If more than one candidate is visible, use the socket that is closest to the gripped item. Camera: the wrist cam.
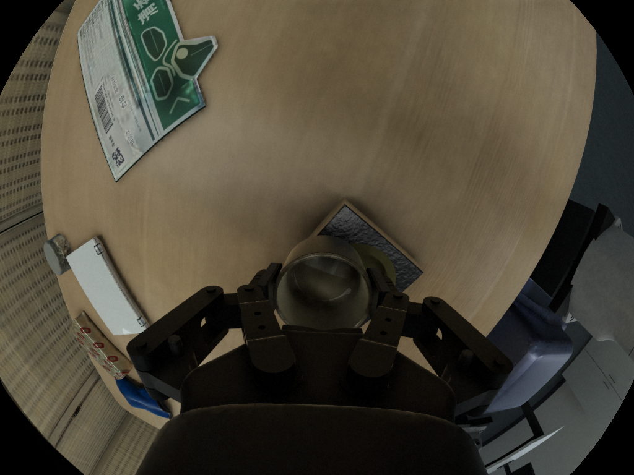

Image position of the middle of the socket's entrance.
(352, 283)
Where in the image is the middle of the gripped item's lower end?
(323, 272)
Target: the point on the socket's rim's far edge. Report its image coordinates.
(353, 311)
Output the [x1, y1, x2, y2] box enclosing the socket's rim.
[316, 251, 387, 311]
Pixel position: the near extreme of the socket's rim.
(351, 251)
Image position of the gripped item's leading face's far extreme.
(326, 306)
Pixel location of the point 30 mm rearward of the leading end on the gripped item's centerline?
(323, 293)
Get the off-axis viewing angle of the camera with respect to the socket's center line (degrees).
34°
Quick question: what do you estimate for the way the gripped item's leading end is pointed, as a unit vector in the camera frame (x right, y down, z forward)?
[0.04, -0.26, 0.96]
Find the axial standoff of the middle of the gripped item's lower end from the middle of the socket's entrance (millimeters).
17.1 mm
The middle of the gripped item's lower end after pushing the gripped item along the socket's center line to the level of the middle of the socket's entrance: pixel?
(324, 261)
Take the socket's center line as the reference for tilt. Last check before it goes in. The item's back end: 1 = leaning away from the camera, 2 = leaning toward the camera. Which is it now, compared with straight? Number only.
2
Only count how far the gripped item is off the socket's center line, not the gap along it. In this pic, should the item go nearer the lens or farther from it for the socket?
Farther
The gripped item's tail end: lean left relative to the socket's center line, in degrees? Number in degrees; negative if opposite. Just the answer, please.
-1
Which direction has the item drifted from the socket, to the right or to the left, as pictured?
It has drifted to the left.
